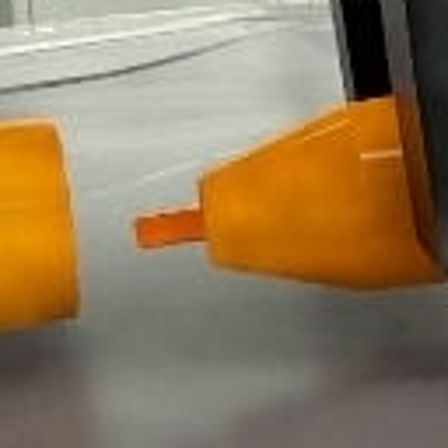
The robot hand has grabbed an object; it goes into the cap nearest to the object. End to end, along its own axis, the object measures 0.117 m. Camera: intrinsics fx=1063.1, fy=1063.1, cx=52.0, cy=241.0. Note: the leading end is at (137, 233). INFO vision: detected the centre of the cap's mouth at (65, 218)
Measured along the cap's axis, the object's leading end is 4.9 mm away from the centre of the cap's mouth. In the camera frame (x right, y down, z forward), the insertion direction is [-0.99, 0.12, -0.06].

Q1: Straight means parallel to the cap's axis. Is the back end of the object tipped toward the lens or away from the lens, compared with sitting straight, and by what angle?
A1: Toward the lens, 12°
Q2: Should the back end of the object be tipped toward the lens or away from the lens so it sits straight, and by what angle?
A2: Away from the lens, 12°
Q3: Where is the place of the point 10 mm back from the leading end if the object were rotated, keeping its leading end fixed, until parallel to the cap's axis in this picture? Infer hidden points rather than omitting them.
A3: (267, 216)
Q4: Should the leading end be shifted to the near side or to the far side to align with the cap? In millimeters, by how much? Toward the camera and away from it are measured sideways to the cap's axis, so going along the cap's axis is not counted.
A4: Unclear from this view: probably between 4.0 mm to the near side and 12.0 mm to the far side. A closer look or another angle would help.
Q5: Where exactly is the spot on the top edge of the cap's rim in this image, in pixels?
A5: (54, 133)
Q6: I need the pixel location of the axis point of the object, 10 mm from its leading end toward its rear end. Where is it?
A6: (271, 212)
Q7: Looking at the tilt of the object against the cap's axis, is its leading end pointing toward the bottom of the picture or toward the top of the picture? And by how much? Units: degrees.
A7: 2 degrees down
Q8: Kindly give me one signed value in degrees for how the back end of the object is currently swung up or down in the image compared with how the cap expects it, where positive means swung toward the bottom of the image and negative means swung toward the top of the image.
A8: -2°
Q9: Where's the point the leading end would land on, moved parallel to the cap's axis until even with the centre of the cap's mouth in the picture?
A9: (72, 241)
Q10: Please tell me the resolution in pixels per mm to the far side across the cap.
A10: 0.9
